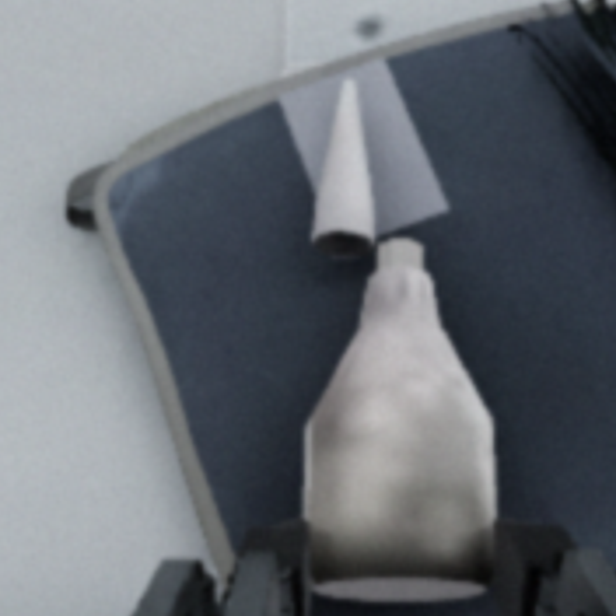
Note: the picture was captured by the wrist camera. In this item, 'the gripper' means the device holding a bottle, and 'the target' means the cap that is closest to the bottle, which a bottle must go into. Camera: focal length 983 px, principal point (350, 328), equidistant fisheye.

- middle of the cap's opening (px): (343, 244)
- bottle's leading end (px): (399, 249)
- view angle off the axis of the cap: 63°
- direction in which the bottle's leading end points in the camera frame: [0.02, -0.92, 0.39]
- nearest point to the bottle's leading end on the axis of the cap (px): (342, 249)
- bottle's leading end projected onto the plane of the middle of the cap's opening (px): (399, 244)
